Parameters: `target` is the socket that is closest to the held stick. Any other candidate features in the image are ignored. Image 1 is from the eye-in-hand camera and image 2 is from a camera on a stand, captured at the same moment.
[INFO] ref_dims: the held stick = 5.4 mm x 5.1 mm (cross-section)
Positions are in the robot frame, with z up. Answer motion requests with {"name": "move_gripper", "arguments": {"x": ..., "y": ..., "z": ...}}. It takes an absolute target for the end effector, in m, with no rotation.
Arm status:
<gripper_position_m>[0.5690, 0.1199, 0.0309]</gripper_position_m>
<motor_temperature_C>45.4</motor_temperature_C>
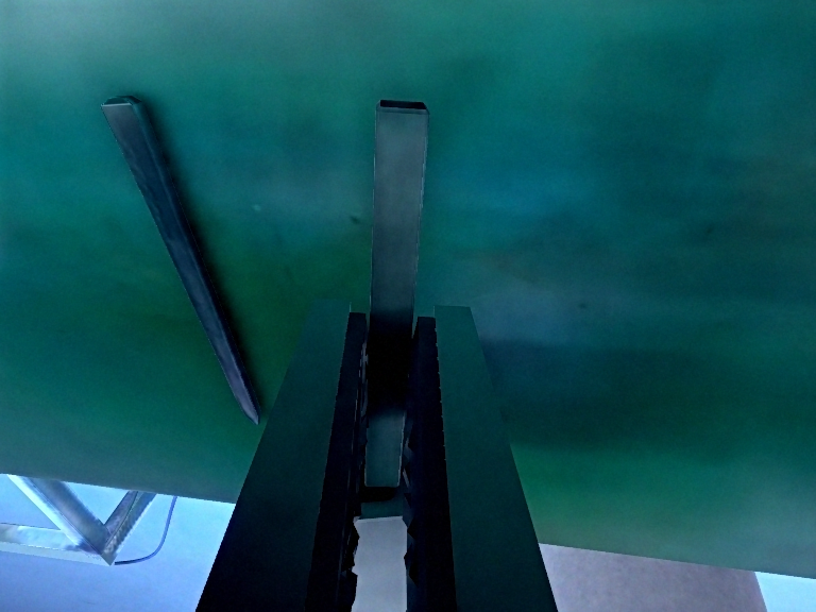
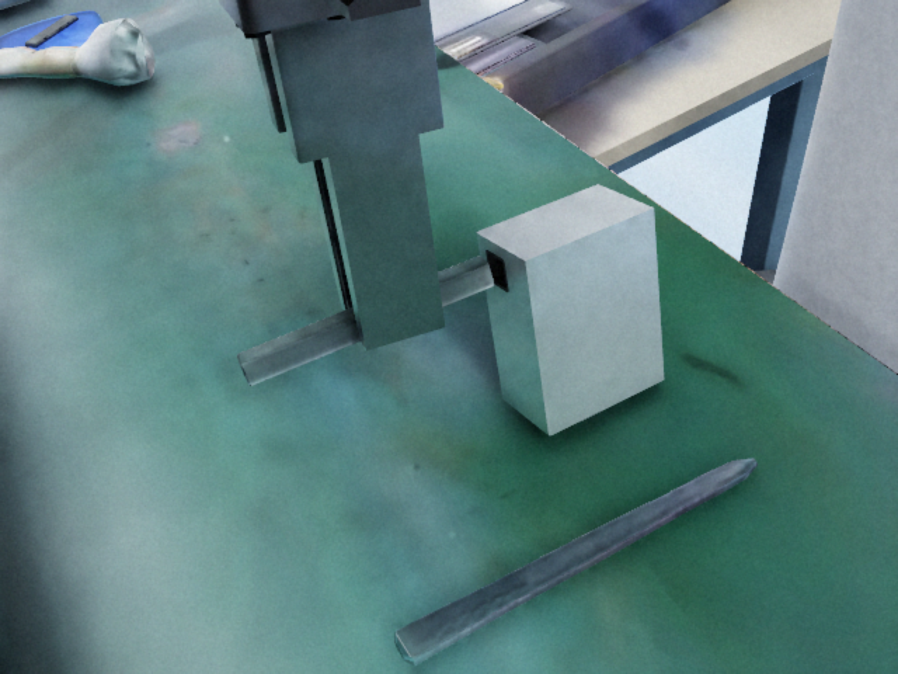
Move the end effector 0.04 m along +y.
{"name": "move_gripper", "arguments": {"x": 0.5690, "y": 0.1599, "z": 0.0309}}
